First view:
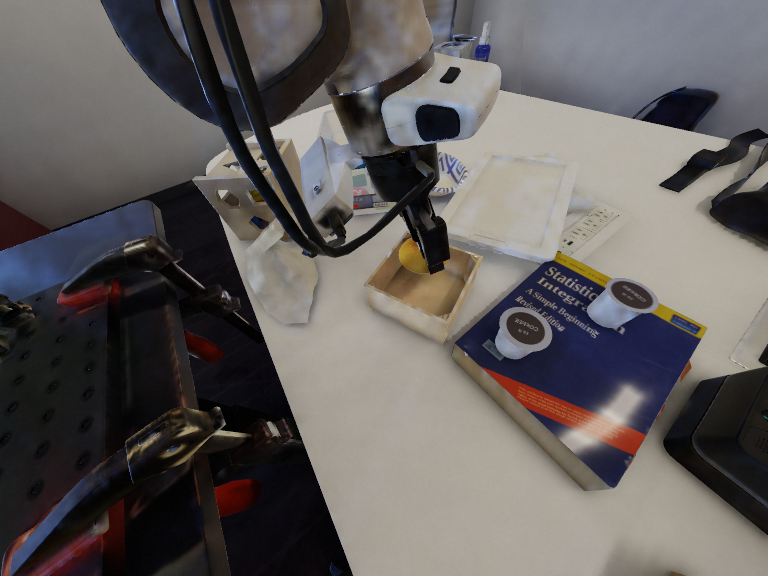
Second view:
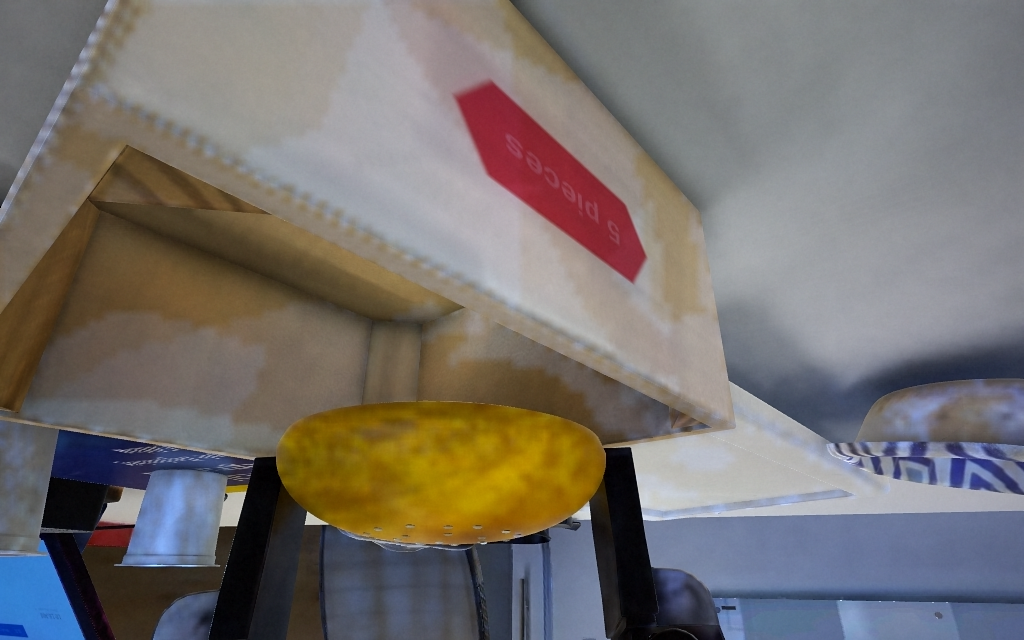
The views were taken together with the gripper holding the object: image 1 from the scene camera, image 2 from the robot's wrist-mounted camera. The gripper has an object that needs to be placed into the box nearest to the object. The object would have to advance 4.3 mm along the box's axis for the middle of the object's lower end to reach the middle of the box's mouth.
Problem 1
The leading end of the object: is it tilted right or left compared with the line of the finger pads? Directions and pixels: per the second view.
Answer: Right
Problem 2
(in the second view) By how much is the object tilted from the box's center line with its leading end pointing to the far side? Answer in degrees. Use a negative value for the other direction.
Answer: +1
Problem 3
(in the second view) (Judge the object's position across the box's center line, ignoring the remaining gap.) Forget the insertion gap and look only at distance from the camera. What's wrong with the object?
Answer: Too far from the camera.
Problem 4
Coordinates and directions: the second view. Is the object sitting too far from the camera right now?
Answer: Yes
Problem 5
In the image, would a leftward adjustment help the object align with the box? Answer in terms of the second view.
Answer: Yes
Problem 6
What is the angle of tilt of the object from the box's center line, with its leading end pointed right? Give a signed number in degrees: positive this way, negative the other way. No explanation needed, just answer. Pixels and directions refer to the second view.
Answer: -1
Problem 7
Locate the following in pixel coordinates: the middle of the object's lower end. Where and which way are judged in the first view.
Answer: (423, 256)
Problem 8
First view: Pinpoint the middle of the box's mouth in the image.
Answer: (424, 270)
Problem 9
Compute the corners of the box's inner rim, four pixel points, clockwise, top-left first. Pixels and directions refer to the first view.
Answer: (407, 232), (479, 257), (446, 321), (367, 284)
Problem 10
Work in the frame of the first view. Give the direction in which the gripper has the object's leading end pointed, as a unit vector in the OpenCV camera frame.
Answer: [0.10, 0.59, 0.80]
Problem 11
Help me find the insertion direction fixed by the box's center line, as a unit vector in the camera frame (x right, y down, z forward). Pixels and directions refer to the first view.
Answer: [0.08, 0.58, 0.81]
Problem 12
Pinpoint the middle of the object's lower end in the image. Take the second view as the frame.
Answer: (447, 443)
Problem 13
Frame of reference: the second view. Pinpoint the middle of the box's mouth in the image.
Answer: (339, 415)
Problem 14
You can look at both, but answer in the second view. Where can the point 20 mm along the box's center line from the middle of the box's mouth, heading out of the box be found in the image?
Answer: (325, 507)
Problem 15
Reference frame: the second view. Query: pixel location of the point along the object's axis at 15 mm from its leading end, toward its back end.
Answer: (443, 510)
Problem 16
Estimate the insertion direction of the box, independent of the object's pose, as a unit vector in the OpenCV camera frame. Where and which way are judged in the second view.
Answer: [0.02, -0.90, 0.43]
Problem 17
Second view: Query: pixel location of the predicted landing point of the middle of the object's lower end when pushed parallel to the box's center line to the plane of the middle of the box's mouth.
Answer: (448, 425)
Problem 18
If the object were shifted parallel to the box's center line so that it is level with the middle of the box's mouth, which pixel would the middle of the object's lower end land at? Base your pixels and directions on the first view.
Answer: (423, 257)
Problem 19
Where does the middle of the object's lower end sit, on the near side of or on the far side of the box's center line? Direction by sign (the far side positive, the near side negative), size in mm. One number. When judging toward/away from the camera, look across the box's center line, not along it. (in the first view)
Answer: +25
